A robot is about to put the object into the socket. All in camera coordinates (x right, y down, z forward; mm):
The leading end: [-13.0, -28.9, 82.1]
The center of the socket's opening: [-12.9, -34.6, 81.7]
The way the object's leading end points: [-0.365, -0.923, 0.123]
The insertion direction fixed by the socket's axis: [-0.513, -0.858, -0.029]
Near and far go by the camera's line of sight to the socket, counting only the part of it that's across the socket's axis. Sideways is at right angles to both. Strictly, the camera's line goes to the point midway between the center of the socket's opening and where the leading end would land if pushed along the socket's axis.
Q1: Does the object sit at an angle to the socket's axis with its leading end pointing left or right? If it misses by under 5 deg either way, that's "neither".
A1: right

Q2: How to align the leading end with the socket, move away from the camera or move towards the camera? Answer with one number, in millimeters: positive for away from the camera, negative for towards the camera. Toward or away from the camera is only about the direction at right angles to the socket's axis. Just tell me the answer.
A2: 0.0

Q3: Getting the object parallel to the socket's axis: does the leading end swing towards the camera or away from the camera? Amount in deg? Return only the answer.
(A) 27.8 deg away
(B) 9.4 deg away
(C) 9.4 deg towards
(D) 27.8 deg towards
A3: C

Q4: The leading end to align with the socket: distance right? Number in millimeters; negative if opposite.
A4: 3.0
